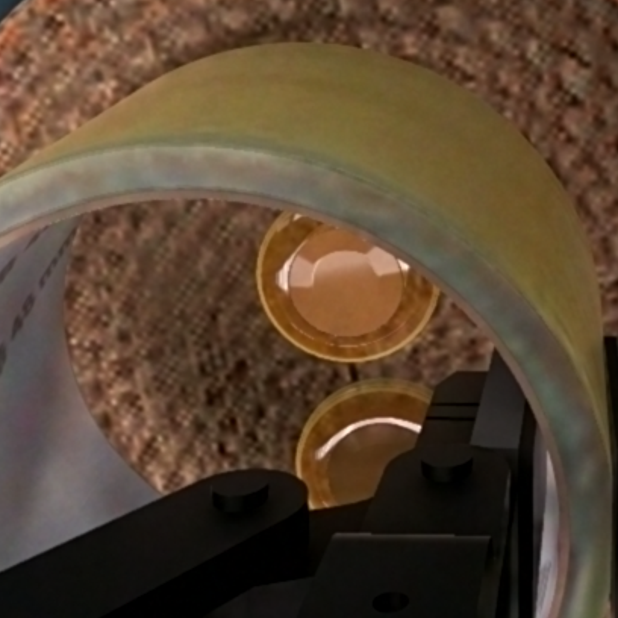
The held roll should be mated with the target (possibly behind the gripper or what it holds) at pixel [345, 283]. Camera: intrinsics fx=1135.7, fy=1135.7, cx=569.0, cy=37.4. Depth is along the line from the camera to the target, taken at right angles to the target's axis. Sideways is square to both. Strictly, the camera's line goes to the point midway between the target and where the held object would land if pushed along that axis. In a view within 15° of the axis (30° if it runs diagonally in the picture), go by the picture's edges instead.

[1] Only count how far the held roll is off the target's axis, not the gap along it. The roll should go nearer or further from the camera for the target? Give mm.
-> Nearer, 4.0 mm.
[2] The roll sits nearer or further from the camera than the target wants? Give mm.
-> Further, 4.0 mm.
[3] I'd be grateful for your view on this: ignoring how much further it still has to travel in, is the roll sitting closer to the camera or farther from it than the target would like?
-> farther
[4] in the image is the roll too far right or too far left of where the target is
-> too far left
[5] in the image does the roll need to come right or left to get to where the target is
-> right
